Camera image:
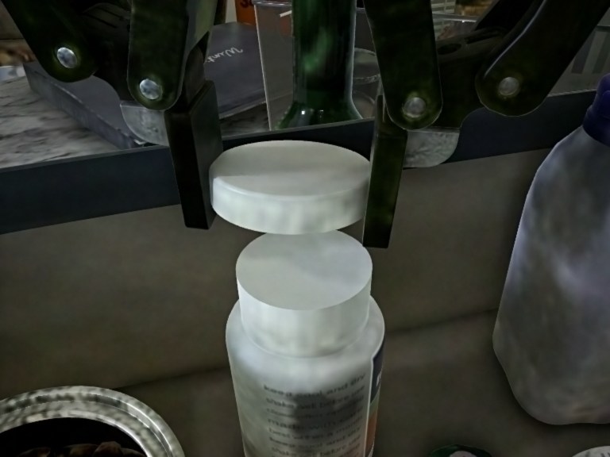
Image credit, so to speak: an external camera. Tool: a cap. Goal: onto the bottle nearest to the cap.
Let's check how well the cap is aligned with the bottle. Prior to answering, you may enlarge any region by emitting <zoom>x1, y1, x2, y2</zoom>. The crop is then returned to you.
<zoom>170, 120, 480, 430</zoom>
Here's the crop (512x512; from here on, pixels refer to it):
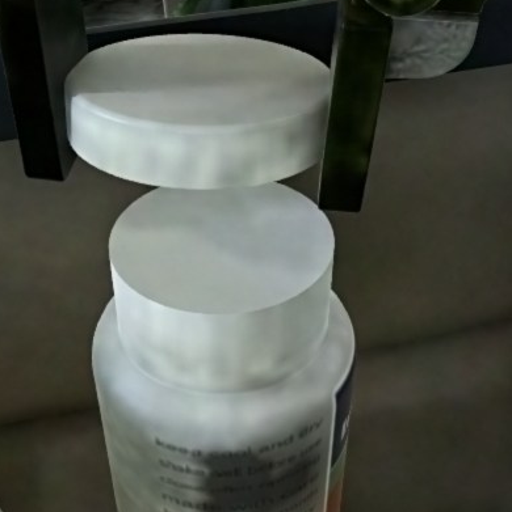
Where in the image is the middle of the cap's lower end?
(200,128)
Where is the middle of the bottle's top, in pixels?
(221,235)
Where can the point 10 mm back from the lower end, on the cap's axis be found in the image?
(201,75)
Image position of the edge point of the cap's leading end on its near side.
(201,191)
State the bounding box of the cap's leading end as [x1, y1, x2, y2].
[68, 82, 332, 191]
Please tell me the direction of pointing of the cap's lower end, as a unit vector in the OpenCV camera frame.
[-0.03, 0.89, 0.46]
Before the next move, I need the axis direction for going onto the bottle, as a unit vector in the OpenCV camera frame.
[0.01, 0.83, 0.56]
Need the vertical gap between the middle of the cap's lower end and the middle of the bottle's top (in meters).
0.0176 m
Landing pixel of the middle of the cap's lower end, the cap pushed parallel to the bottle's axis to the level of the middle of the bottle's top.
(203,208)
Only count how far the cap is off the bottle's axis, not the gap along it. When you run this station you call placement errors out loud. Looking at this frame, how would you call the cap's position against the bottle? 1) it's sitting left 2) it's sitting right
1
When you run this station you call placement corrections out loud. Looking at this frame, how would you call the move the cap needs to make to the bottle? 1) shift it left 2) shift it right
2
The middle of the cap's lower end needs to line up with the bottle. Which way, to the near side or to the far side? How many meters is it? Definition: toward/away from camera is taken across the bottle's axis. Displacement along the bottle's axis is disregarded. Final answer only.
near side, 0.0086 m
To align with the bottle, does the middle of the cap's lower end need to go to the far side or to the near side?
near side
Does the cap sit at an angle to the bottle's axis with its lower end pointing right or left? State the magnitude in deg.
left, 2.7 degrees
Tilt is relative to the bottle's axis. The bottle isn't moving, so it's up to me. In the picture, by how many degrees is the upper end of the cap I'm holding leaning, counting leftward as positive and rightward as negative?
-2.7°
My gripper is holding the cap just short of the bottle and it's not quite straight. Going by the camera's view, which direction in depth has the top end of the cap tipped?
Away from the camera
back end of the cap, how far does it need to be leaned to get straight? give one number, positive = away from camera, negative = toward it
-6.8°
